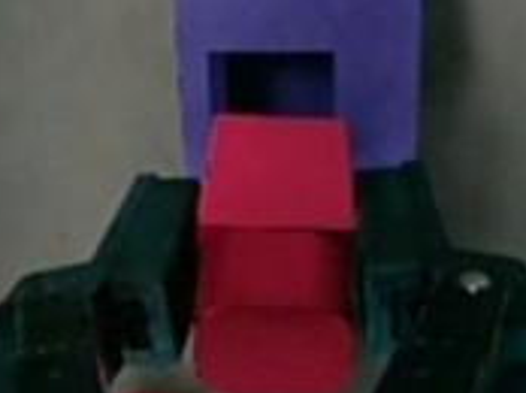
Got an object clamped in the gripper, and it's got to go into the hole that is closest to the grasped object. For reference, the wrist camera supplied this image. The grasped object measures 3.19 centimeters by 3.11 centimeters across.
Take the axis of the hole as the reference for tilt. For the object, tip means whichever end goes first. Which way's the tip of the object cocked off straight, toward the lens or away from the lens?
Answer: Toward

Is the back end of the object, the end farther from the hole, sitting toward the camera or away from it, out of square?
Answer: Away from it

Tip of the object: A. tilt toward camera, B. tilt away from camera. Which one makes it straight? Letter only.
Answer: B

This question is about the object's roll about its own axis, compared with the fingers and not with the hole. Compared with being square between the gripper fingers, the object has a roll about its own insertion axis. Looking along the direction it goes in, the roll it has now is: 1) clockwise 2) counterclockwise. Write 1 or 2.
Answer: 1

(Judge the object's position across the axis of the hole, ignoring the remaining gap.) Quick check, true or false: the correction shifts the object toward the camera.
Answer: True

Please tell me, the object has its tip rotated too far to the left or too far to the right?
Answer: Too far to the left.

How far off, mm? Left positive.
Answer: -3.5 mm

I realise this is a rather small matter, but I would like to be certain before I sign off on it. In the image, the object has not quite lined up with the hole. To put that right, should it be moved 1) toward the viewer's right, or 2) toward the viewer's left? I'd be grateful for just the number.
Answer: 2

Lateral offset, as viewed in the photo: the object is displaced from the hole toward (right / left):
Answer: Right

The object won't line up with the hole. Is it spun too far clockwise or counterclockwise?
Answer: It's spun 3° too far clockwise.
